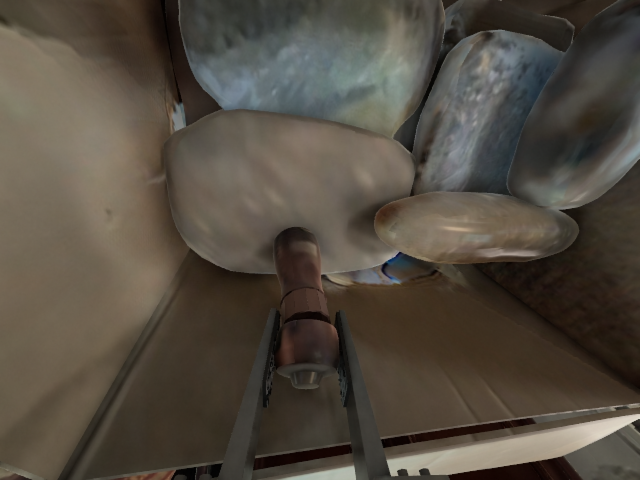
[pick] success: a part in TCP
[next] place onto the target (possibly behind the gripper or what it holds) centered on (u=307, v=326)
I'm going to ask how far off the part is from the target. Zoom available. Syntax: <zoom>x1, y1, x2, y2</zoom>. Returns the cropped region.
<zoom>230, 290, 350, 410</zoom>
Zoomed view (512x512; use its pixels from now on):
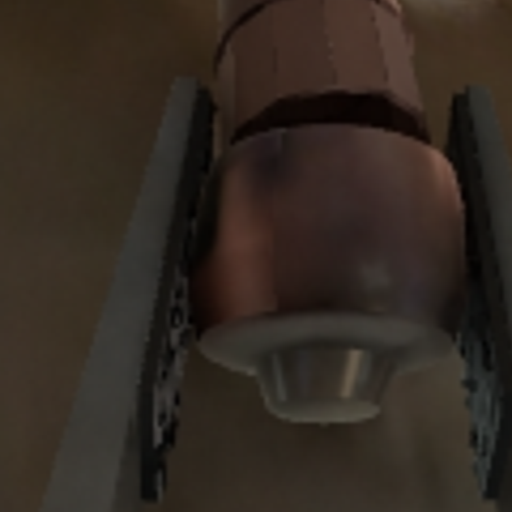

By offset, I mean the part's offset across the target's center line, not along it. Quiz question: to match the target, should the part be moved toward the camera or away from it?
Away from it

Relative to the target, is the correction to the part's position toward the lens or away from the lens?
Away from the lens

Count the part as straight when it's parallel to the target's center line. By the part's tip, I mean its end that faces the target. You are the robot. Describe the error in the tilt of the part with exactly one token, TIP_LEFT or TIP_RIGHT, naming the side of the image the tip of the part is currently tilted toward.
TIP_RIGHT

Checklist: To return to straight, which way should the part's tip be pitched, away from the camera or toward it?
The tip should be pitched 12° away from the camera.

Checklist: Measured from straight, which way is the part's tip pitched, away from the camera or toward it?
The tip is pitched 12° toward the camera.
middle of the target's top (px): [329, 157]
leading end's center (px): [331, 180]
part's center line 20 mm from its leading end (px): [327, 322]
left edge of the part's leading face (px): [207, 182]
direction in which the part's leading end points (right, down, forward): [-0.01, -0.70, 0.71]
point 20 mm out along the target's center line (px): [346, 275]
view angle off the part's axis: 68°
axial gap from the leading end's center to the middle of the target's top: 5.9 mm
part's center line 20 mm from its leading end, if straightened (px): [349, 306]
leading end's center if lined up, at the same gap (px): [333, 189]
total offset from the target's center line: 2.3 mm
